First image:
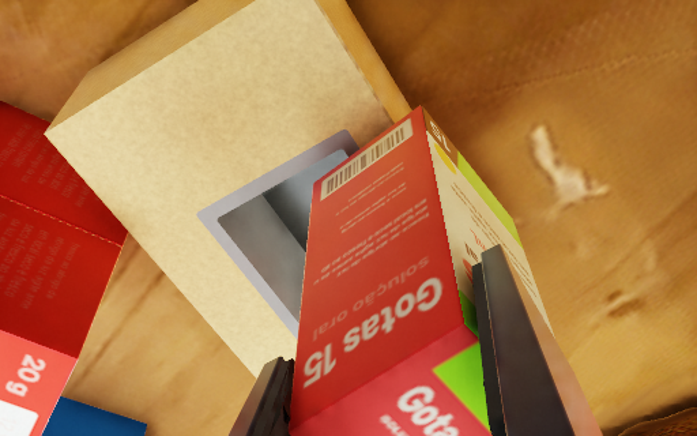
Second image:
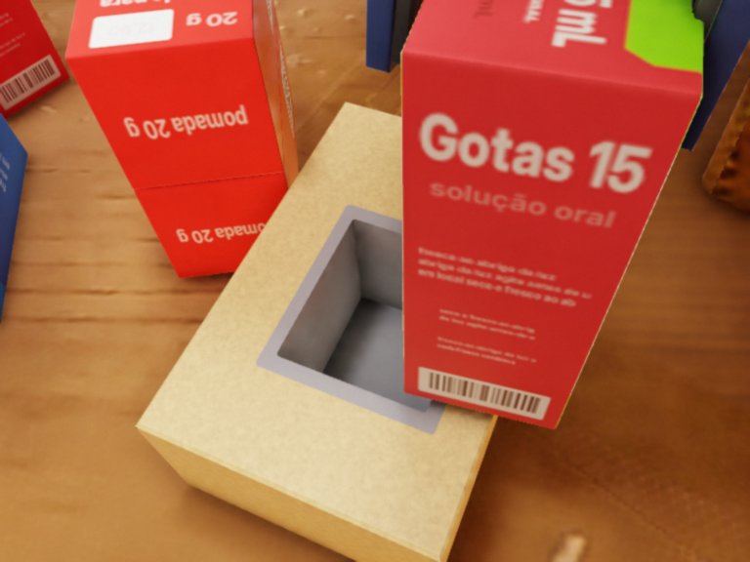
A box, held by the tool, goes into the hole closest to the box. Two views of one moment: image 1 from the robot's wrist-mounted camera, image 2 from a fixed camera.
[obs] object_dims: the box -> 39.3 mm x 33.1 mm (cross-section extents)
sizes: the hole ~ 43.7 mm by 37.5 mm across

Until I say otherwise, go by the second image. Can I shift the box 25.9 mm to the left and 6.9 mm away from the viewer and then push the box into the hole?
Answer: Not yet. Swing the box's rear end 3° toward the viewer, pivoting on its leading end. Twist it 7° clockwise, as seen from its rear end. Then make that move, and push it straight in.
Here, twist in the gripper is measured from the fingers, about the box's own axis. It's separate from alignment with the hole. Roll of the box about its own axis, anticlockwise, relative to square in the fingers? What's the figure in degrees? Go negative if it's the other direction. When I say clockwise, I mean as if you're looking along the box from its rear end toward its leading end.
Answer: +7
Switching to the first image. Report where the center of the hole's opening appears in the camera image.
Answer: (324, 247)
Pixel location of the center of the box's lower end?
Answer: (413, 201)
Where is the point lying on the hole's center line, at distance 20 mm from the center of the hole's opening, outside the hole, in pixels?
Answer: (324, 292)
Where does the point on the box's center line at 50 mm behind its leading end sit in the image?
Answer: (430, 318)
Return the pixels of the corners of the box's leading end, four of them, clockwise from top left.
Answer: (312, 182), (420, 103), (513, 219), (407, 288)
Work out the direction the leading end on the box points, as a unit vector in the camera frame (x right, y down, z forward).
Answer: [0.01, -0.47, 0.88]
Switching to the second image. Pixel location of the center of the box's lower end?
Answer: (494, 335)
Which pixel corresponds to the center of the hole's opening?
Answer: (385, 306)
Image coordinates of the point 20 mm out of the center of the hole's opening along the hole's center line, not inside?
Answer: (383, 259)
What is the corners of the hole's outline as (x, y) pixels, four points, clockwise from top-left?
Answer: (353, 218), (488, 261), (425, 413), (275, 355)
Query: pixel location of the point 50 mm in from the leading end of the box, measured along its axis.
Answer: (524, 184)
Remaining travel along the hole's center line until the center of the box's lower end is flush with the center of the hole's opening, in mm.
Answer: 2.4 mm
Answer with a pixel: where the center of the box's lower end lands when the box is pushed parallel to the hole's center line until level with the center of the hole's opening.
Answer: (493, 340)
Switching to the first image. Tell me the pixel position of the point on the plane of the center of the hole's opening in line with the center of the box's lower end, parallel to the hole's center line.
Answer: (413, 196)
